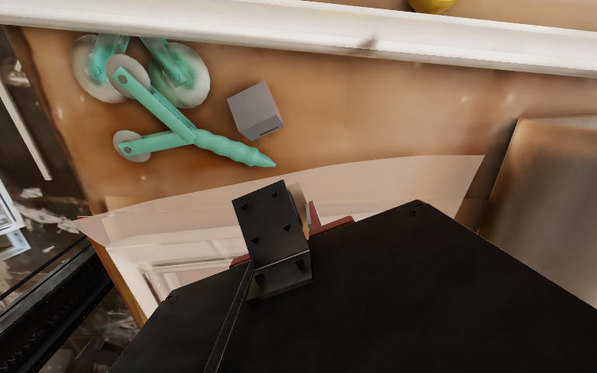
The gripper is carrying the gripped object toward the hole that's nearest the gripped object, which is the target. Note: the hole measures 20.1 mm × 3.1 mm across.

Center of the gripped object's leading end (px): (289, 185)
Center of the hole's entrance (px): (268, 131)
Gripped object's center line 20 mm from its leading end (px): (297, 205)
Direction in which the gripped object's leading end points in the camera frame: [-0.36, -0.92, 0.14]
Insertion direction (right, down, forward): [-0.36, -0.92, 0.14]
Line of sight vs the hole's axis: 66°
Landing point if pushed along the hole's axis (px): (269, 132)
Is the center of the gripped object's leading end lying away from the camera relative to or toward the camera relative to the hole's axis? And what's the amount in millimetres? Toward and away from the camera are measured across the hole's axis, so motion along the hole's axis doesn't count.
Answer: Can't tell exactly from this view: somewhere between 3.0 mm toward and 7.0 mm away. A closer look or another angle would help.
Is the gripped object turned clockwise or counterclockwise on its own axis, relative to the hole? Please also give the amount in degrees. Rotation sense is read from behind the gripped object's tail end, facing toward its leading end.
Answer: Clockwise, 7°
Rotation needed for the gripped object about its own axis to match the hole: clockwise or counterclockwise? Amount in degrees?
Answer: Counterclockwise, 7°
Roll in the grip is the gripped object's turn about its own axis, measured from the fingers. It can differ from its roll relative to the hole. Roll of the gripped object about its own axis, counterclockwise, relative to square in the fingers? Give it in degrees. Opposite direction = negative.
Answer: -5
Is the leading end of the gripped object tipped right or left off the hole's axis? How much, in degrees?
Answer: 0°
